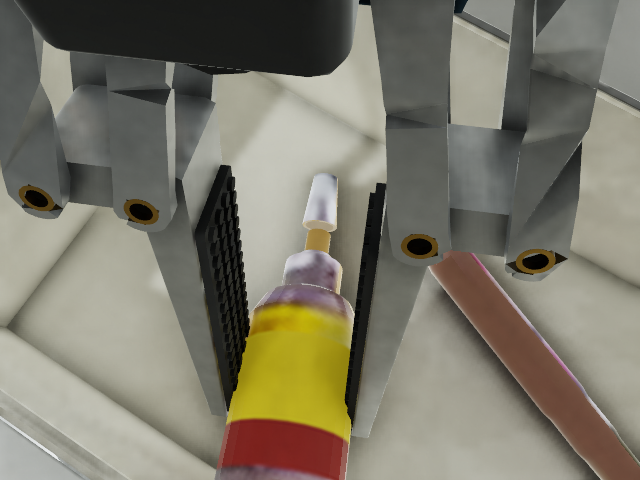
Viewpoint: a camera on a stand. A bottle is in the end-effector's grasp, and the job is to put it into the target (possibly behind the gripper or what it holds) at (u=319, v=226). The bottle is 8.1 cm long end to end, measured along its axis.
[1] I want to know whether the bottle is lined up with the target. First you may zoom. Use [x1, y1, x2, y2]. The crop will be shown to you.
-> [260, 180, 390, 310]
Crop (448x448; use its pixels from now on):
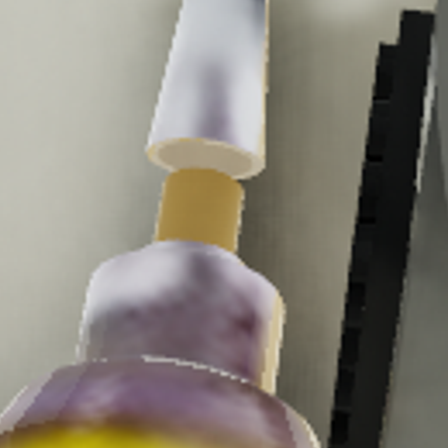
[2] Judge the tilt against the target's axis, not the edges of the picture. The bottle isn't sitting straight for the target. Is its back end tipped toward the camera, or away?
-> Toward
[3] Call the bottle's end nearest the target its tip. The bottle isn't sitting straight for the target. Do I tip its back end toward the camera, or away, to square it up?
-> Away
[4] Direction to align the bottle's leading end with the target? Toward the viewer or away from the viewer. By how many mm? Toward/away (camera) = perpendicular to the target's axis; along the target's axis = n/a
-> toward, 3.9 mm
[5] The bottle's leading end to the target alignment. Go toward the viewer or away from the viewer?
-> toward
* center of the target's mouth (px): x=205, y=159
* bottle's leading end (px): x=203, y=189
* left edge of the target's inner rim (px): x=156, y=152
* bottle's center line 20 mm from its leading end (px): x=172, y=382
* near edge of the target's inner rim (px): x=207, y=142
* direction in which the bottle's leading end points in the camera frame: [0.13, -0.84, 0.53]
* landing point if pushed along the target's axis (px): x=205, y=173
